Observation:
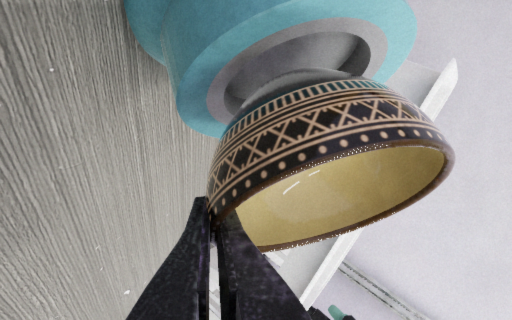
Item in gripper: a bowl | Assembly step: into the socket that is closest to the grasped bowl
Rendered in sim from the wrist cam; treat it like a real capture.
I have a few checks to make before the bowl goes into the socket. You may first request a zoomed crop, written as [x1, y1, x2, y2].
[110, 0, 420, 310]
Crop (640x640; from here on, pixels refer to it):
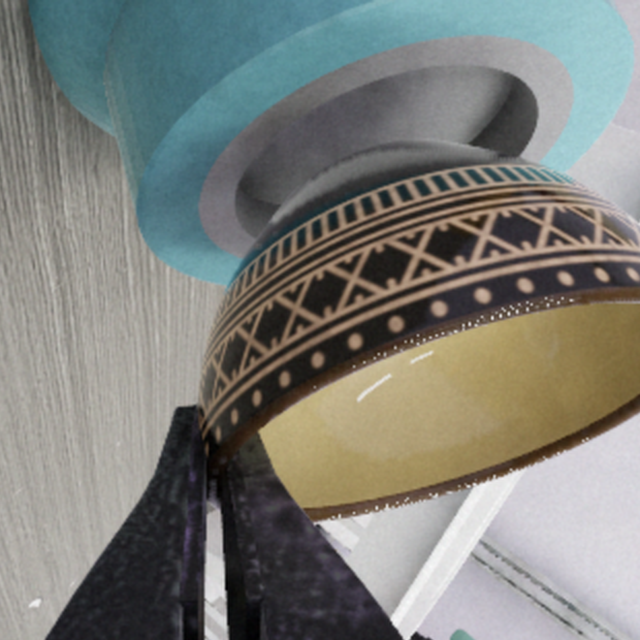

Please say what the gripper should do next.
Tilt the bowl's rear end 6 degrees further from the camera, pivoting on its leading end. Shift the bowl 5.9 mm to the right and 10.6 mm further from the camera. Then push it straight in.
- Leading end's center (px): [376, 210]
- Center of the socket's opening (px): [386, 171]
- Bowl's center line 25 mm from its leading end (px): [407, 295]
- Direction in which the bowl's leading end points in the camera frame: [-0.26, -0.86, 0.44]
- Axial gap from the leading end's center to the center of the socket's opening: 14.6 mm
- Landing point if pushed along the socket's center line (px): [358, 161]
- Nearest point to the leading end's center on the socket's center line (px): [404, 218]
